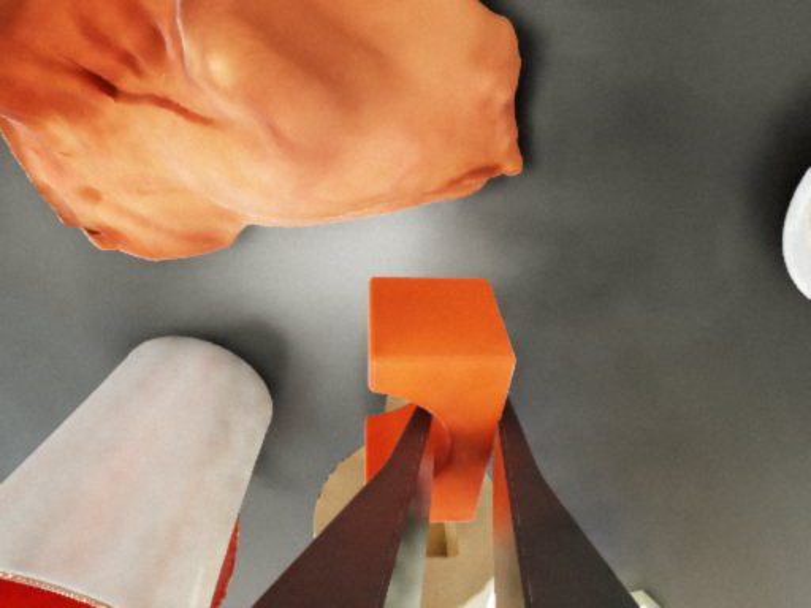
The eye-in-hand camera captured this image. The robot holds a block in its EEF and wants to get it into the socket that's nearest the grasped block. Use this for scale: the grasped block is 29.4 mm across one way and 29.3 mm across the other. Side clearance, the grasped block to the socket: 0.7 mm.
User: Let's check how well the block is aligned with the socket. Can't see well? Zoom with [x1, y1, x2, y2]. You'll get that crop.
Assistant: [220, 218, 610, 608]
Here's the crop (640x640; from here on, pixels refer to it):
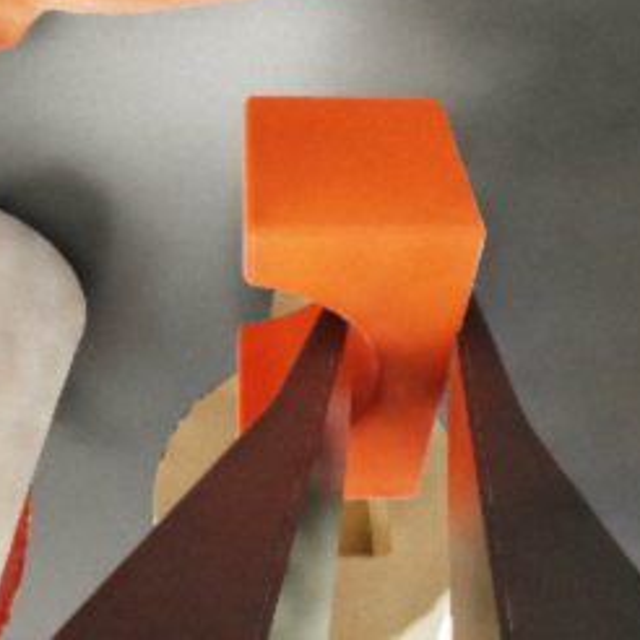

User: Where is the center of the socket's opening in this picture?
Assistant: (313, 484)

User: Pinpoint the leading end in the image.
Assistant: (321, 423)

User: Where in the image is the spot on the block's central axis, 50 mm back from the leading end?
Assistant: (348, 211)

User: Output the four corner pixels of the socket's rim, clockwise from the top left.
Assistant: (242, 422), (376, 421), (393, 555), (239, 558)

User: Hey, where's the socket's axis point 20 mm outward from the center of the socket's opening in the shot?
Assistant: (318, 429)

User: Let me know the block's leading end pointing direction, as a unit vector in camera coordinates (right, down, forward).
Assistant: [-0.06, 0.80, 0.60]

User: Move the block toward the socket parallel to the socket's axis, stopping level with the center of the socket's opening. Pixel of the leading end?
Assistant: (309, 533)

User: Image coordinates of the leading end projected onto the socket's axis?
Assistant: (324, 373)

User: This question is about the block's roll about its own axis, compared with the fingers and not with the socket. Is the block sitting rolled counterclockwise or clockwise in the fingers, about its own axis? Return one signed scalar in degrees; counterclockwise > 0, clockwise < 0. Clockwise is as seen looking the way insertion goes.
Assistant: 11

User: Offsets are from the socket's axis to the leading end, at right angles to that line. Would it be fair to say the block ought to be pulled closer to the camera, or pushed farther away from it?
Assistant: pushed

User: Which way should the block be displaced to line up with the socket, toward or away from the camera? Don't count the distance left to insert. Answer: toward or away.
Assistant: away

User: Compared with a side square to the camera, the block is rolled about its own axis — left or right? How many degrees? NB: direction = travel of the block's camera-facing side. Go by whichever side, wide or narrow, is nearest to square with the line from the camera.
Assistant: Right, 11 degrees
